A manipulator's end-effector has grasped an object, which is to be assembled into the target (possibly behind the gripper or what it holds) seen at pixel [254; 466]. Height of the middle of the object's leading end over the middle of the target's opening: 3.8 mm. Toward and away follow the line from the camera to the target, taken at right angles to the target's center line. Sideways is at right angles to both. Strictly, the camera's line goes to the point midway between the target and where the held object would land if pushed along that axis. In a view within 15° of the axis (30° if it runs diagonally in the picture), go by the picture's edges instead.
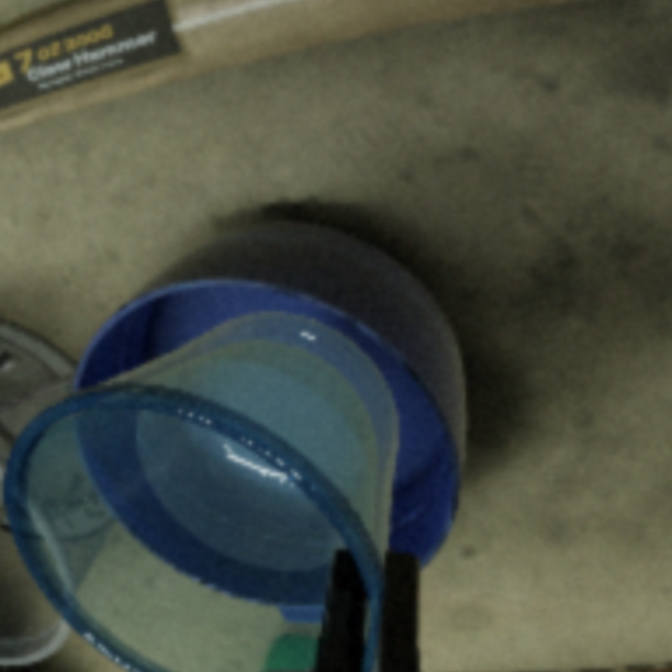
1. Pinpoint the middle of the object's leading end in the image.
[294, 406]
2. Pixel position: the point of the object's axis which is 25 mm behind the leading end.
[253, 467]
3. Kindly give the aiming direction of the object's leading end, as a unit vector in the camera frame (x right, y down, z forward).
[0.34, -0.55, 0.77]
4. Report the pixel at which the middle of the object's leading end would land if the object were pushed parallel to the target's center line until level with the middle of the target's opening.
[298, 398]
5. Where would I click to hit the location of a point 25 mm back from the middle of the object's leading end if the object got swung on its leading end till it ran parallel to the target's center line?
[263, 470]
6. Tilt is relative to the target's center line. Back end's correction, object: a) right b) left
a
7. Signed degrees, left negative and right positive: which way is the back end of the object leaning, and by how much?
-5°
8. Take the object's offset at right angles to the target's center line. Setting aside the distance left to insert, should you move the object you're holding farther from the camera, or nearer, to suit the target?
Farther
